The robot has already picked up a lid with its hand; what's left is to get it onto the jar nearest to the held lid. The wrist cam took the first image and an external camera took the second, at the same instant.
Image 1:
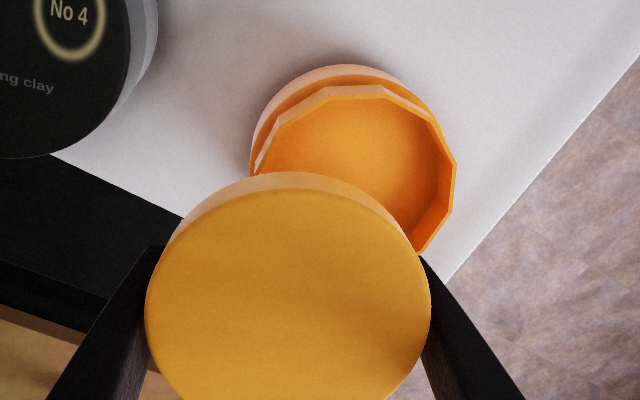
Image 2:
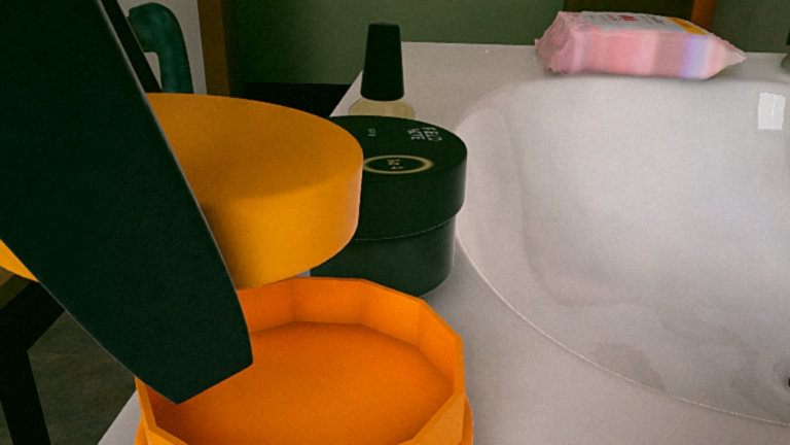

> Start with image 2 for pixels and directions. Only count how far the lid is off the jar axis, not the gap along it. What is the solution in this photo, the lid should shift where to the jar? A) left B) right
B
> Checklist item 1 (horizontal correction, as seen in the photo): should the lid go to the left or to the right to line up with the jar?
Right
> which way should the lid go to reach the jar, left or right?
right
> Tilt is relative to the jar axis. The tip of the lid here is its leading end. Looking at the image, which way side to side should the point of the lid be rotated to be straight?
Right
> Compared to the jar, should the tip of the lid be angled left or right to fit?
Right.
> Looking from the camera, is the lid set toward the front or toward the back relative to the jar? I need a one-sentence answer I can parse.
It is set toward the back.
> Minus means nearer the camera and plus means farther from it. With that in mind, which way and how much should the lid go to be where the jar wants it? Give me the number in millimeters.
-18.5 mm
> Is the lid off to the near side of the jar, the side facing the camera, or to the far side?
far
